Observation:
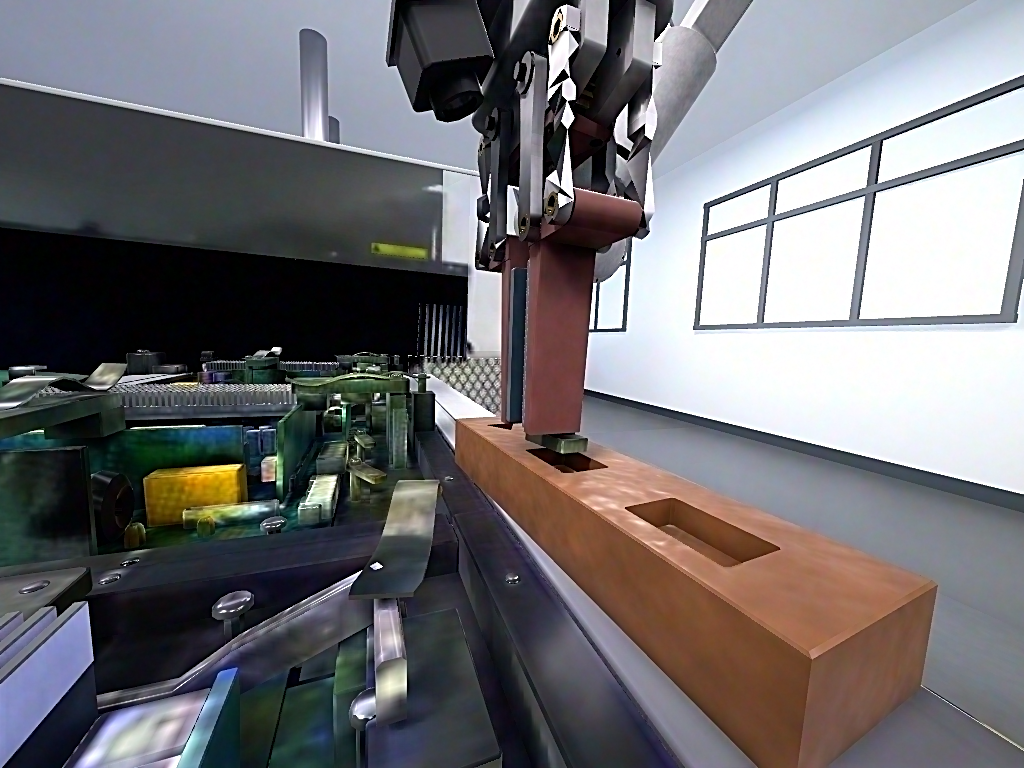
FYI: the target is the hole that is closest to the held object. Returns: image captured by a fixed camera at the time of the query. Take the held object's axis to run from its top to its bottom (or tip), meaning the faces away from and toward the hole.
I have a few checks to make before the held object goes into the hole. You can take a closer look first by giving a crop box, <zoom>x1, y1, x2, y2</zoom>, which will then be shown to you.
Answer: <zoom>490, 390, 660, 560</zoom>
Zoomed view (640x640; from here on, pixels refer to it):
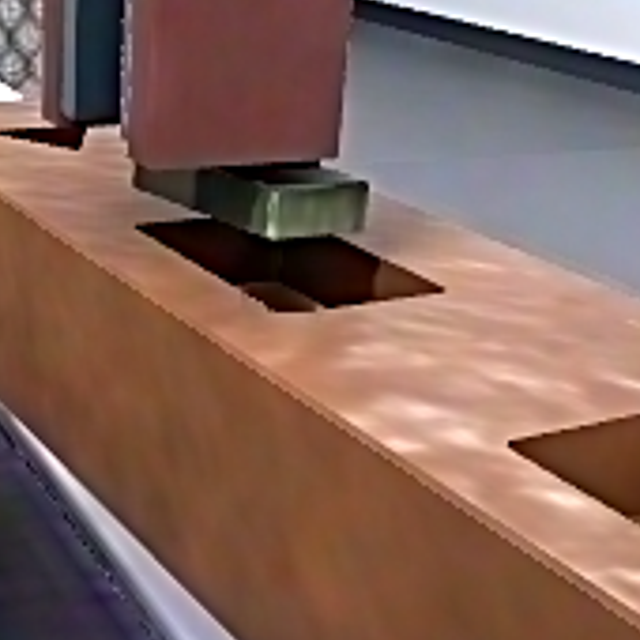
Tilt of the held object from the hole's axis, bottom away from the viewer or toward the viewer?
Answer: toward
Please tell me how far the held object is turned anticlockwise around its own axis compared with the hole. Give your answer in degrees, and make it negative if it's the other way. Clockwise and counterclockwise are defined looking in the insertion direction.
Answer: 7
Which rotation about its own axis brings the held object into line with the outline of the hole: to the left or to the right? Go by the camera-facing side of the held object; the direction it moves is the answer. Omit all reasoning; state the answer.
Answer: left
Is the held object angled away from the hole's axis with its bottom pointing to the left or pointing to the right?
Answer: left
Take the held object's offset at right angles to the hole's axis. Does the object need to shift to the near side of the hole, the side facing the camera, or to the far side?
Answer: near
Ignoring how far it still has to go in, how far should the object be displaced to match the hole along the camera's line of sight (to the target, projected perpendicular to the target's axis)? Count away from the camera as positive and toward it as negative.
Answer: -5 mm
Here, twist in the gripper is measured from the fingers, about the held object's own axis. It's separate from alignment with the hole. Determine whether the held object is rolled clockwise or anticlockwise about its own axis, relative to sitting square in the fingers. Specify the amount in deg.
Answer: anticlockwise, 11 degrees
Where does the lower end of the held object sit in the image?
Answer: [244, 207]
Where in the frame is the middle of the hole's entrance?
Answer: [281, 256]
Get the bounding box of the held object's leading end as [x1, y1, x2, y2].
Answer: [129, 180, 369, 239]
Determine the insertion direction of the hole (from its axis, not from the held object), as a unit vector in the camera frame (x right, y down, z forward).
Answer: [-0.03, 0.99, 0.11]
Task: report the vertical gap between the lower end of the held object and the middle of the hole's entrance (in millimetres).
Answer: 3 mm
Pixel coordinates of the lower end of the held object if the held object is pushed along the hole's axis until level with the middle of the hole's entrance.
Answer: [242, 239]
